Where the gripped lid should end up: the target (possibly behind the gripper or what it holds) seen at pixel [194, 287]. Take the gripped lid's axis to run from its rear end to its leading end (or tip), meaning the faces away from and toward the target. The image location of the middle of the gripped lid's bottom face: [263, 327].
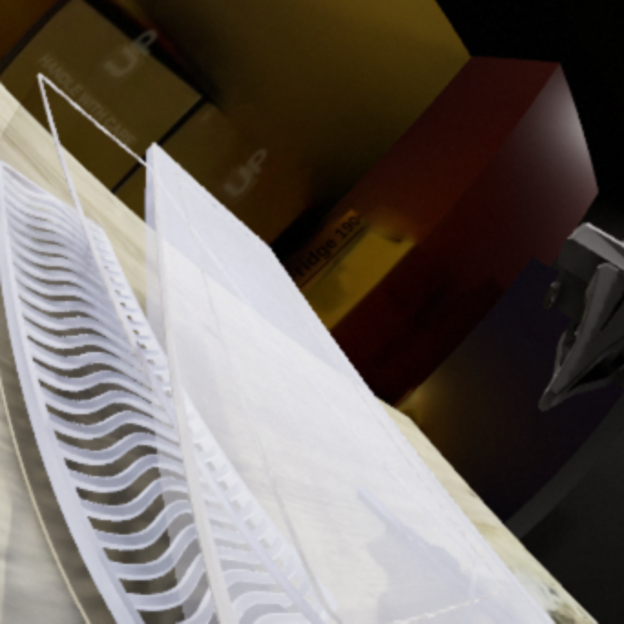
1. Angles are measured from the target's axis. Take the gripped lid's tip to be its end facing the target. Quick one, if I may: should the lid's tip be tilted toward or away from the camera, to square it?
Toward
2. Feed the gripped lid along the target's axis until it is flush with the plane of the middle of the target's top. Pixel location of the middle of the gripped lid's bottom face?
[251, 339]
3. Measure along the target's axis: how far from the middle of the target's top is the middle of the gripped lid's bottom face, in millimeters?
7 mm
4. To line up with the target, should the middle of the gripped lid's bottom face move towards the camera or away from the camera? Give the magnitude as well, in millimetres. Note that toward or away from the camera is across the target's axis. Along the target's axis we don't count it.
Can't tell exactly from this view: somewhere between 13 mm towards and 2 mm towards. A closer look or another angle would help.
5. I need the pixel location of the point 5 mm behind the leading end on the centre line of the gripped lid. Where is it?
[273, 318]
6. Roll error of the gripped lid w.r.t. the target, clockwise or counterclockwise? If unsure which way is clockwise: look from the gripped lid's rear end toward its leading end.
clockwise
